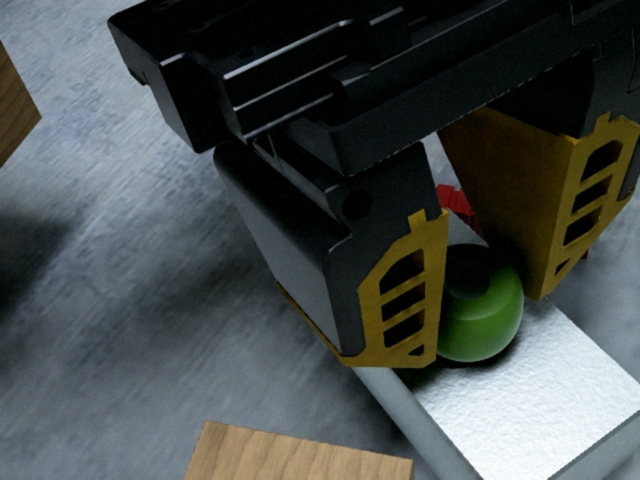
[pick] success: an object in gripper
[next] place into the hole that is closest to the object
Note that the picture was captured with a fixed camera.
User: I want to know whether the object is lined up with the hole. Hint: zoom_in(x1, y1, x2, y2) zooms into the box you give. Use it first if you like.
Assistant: zoom_in(370, 220, 610, 460)
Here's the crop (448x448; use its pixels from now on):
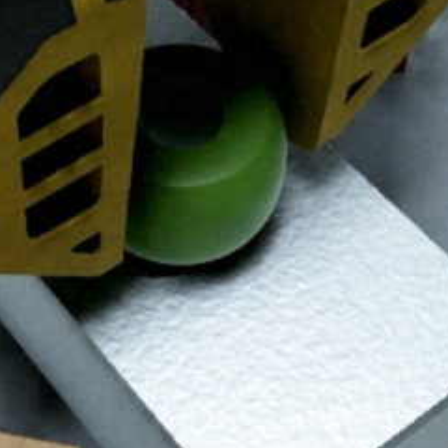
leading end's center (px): (176, 191)
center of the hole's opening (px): (152, 184)
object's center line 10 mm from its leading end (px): (178, 152)
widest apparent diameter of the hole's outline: 215 px
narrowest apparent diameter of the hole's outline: 178 px
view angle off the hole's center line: 33°
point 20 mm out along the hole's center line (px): (153, 104)
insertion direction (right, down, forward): [0.13, 0.63, 0.77]
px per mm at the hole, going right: 6.8
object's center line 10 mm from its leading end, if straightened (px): (177, 151)
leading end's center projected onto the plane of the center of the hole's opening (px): (175, 209)

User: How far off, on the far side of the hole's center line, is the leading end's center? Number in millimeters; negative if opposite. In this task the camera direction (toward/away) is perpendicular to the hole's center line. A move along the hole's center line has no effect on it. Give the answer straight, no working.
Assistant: -4

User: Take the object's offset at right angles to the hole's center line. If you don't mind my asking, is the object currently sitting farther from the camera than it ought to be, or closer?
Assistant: closer
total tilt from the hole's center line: 1°
